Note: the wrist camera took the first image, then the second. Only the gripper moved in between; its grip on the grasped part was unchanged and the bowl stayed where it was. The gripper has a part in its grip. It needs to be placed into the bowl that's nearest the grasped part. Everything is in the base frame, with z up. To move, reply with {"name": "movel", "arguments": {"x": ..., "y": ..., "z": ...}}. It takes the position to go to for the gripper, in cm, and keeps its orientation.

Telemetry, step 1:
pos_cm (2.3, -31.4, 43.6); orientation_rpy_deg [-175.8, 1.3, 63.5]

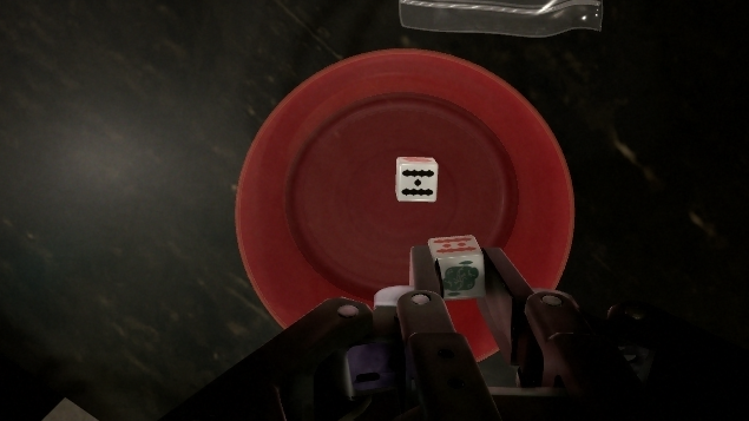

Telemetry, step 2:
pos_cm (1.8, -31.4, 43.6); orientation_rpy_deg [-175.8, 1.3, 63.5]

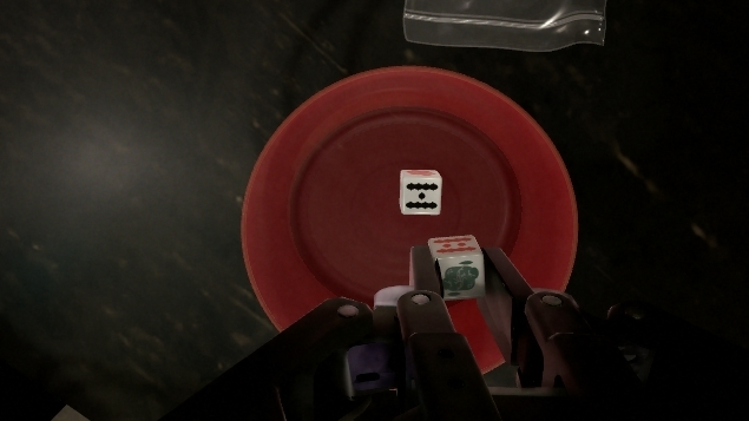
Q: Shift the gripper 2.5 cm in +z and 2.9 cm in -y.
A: {"name": "movel", "arguments": {"x": 1.8, "y": -34.3, "z": 46.1}}
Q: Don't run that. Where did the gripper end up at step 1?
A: (2.3, -31.4, 43.6)
